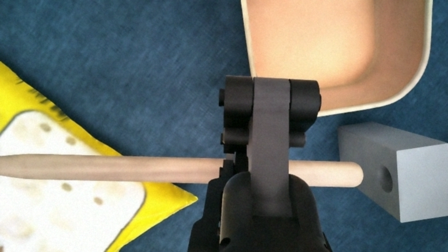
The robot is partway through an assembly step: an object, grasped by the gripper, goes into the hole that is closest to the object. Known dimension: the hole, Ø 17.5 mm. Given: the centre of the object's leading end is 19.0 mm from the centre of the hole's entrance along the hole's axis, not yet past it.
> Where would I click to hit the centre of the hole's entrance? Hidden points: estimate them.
(384, 178)
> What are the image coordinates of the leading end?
(360, 174)
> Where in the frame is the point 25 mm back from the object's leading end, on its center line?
(319, 173)
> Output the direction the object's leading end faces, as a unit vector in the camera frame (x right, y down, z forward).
[1.00, 0.04, 0.07]
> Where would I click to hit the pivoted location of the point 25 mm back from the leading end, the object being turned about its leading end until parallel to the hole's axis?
(319, 180)
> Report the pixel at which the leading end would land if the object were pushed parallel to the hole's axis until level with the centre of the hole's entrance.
(391, 170)
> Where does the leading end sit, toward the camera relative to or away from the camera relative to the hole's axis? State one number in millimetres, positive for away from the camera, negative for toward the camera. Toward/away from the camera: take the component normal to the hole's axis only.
-11
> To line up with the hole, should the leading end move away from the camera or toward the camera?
away
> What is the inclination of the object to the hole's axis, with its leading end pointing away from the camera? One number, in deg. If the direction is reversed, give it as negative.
6
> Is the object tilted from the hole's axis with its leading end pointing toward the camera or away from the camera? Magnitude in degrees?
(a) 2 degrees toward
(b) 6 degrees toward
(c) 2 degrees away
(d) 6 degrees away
d
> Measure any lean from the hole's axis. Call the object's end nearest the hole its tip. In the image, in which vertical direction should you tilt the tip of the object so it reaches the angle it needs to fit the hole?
Up
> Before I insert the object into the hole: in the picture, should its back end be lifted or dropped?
Dropped
